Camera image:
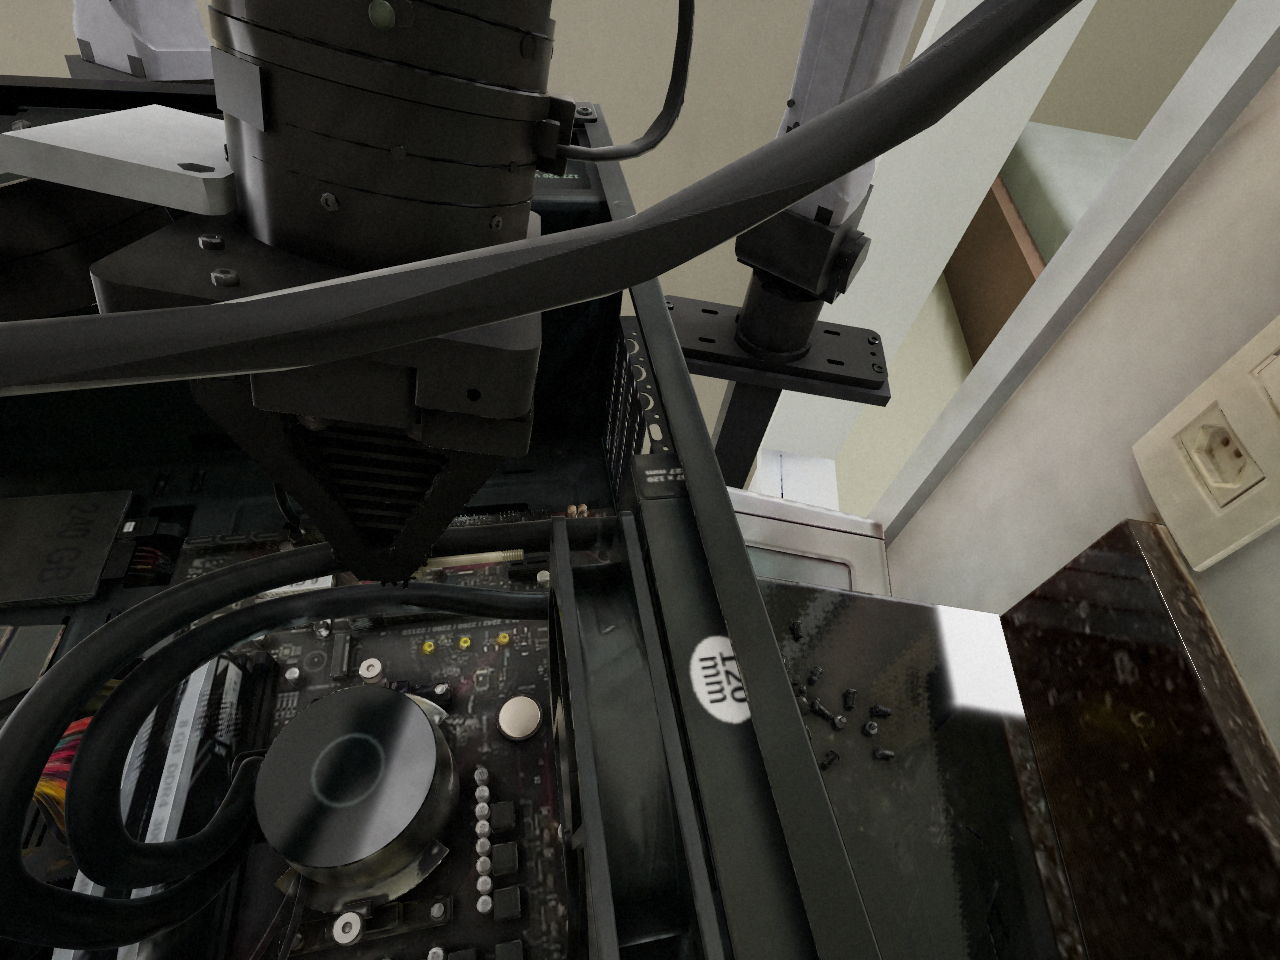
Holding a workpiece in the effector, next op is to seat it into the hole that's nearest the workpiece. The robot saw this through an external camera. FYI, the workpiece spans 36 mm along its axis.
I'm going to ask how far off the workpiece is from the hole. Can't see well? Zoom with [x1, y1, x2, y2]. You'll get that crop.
[420, 490, 570, 640]
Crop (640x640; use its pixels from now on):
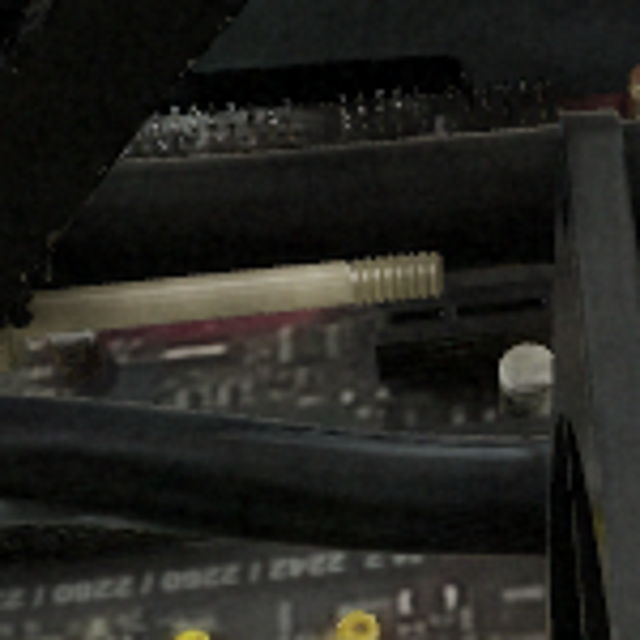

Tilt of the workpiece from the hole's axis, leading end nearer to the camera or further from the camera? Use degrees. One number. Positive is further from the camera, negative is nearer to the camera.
0

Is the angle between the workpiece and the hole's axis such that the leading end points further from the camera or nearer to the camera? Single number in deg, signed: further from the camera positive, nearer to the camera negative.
0

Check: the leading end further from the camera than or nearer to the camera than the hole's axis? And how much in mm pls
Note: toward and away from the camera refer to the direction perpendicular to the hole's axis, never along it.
Unclear from this view: probably between 11.0 mm nearer and 13.0 mm further. A closer look or another angle would help.
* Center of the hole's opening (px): [565, 220]
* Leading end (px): [442, 273]
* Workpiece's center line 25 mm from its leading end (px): [89, 308]
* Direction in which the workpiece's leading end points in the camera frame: [0.98, -0.08, 0.20]
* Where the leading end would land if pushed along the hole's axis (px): [563, 261]
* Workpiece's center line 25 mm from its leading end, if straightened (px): [89, 307]
